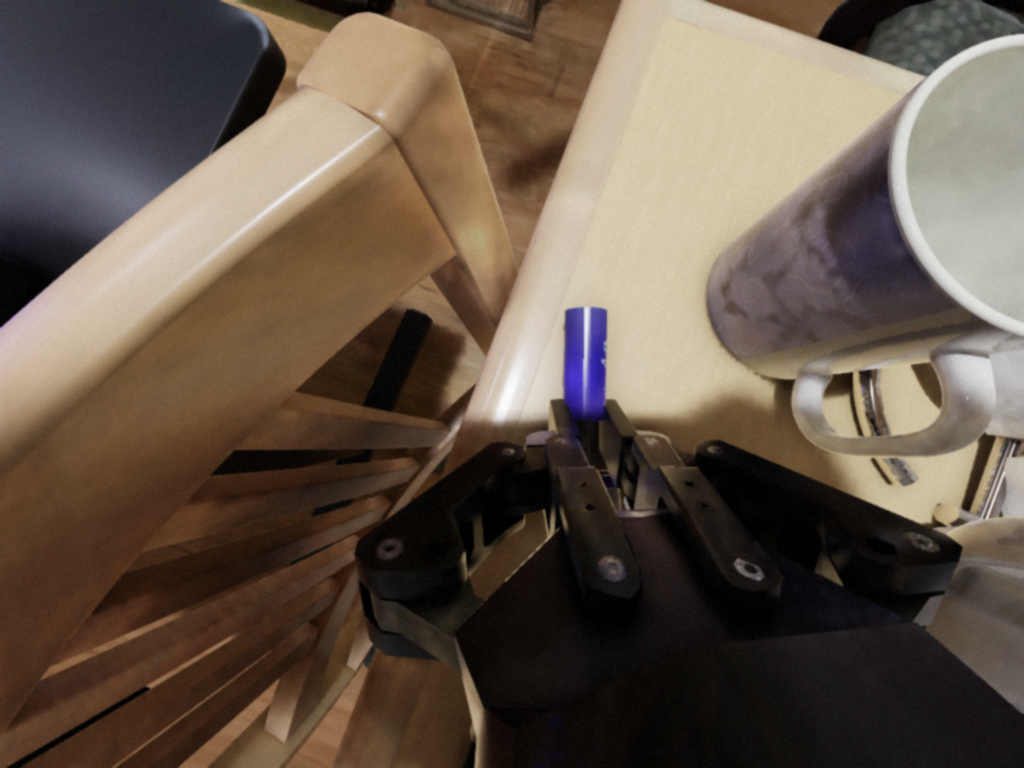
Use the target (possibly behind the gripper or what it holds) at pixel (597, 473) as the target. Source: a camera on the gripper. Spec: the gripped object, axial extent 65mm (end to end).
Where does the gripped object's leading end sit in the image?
(583, 461)
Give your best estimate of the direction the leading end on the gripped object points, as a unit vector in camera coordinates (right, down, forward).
[-0.02, 1.00, 0.00]
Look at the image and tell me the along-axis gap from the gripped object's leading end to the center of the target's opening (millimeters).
5
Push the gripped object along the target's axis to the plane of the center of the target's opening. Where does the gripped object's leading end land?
(584, 474)
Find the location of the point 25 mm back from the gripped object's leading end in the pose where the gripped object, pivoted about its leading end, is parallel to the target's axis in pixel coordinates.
(579, 403)
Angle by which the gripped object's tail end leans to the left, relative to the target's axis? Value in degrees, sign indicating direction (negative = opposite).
-5
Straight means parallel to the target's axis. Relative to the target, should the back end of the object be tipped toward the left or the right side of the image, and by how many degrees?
Toward the left side, 5 degrees
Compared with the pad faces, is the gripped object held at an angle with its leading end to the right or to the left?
Left
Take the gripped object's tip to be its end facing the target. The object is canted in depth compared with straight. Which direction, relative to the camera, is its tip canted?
Away from the camera
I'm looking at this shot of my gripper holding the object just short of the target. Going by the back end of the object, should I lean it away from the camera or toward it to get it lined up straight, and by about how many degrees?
Away from the camera, 4°
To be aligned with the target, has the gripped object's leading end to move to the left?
No
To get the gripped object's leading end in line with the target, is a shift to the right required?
Yes
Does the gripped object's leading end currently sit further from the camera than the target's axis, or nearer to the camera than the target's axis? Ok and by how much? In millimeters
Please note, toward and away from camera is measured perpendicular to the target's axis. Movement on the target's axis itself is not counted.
Unclear from this view: somewhere between 10 mm nearer and 2 mm further. I'd look again from closer, or from another side.
